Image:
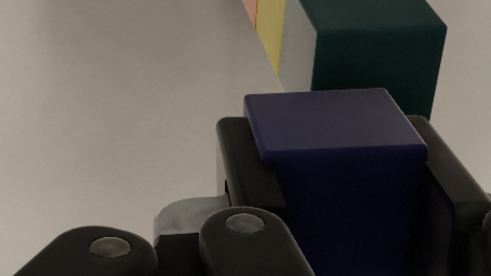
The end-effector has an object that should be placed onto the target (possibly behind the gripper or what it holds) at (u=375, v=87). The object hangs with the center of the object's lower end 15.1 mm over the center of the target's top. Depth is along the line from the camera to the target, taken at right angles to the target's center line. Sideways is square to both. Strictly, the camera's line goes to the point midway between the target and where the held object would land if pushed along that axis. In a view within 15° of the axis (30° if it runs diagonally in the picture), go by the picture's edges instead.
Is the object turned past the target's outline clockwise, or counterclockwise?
counterclockwise
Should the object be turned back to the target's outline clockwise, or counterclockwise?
clockwise
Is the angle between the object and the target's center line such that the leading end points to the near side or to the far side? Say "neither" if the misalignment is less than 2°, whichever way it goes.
Far side
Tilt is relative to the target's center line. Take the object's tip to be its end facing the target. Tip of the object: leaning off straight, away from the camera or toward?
Away
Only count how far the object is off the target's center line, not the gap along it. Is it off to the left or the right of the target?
left
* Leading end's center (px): (312, 154)
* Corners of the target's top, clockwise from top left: (317, 31), (450, 25), (428, 138), (304, 144)
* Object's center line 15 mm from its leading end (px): (329, 191)
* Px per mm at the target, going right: 5.3
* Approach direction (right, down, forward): [-0.07, -0.52, 0.85]
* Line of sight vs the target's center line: 36°
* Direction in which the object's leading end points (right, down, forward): [0.01, -0.36, 0.93]
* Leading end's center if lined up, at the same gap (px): (401, 129)
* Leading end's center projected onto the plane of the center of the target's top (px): (293, 110)
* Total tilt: 11°
